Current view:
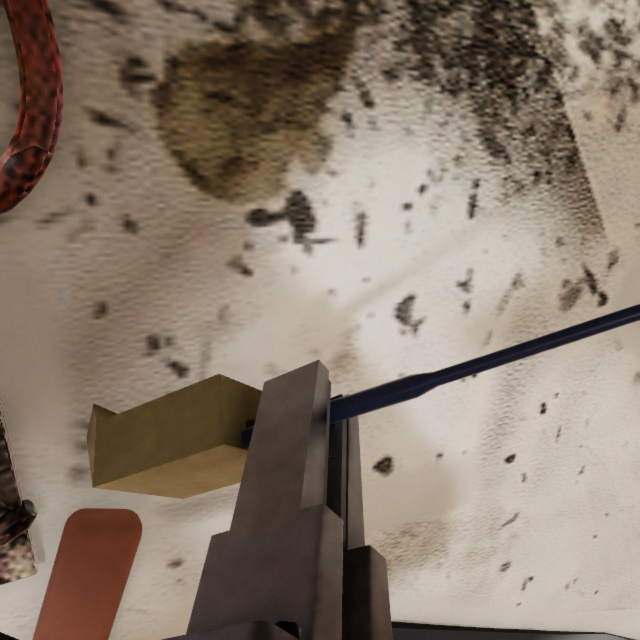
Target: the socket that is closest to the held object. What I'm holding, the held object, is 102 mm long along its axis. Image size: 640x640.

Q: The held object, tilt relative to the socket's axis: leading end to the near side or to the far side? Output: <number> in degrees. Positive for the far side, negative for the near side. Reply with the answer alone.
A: 0
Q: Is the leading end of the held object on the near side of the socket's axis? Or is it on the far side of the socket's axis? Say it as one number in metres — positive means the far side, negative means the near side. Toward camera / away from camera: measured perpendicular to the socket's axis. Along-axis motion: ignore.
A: -0.0049
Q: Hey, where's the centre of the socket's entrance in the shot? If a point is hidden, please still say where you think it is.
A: x=253, y=427
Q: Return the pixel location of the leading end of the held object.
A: x=247, y=439
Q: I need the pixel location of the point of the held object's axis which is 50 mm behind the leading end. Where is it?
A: x=430, y=380
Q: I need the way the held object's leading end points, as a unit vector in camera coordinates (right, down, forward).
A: [-0.84, 0.34, 0.42]
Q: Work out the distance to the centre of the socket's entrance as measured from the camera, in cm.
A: 14.8 cm
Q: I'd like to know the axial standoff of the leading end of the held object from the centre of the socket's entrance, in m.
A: 0.0007 m
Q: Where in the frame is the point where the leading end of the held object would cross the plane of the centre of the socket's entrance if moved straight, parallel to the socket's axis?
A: x=245, y=439
